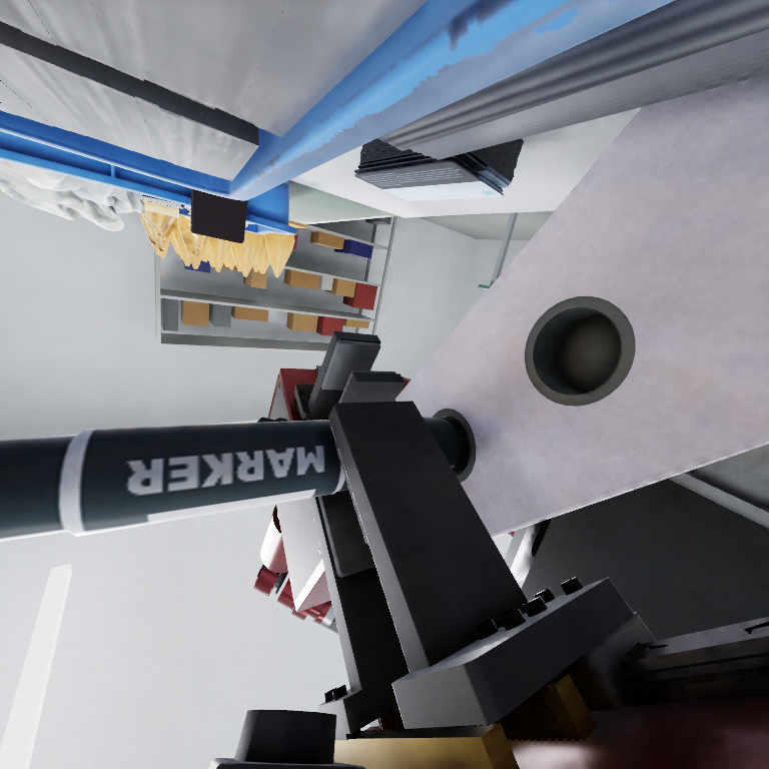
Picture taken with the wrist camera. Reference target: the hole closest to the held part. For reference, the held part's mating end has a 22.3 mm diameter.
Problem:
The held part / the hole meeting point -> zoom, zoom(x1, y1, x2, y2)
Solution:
zoom(190, 260, 500, 570)
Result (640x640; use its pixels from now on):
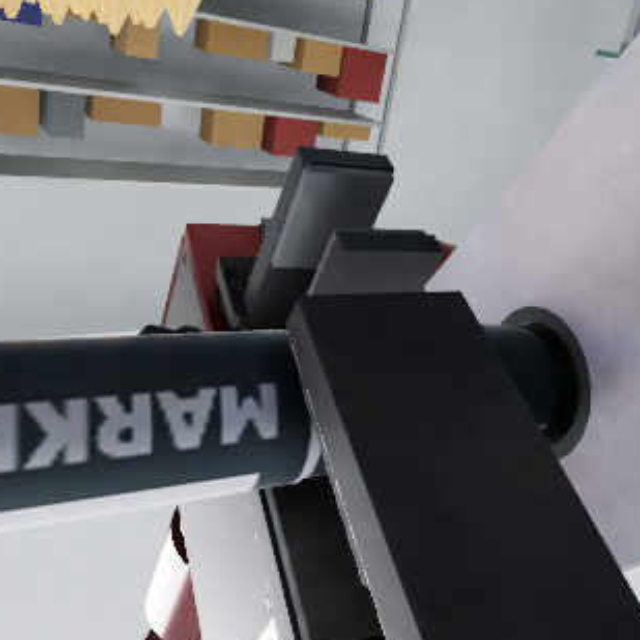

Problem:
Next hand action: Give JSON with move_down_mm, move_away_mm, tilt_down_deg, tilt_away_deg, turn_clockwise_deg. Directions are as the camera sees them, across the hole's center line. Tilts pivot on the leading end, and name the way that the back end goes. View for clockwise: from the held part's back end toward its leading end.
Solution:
{"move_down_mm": 0.5, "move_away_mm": -2.0, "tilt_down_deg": 0, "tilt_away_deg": 1, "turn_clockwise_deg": 0}
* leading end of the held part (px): [518, 381]
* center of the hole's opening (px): [534, 382]
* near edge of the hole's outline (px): [578, 378]
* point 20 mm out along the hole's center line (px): [447, 391]
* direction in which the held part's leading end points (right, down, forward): [0.86, 0.02, 0.52]
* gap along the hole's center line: 0.0022 m
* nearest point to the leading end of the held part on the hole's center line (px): [525, 383]
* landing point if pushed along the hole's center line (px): [526, 381]
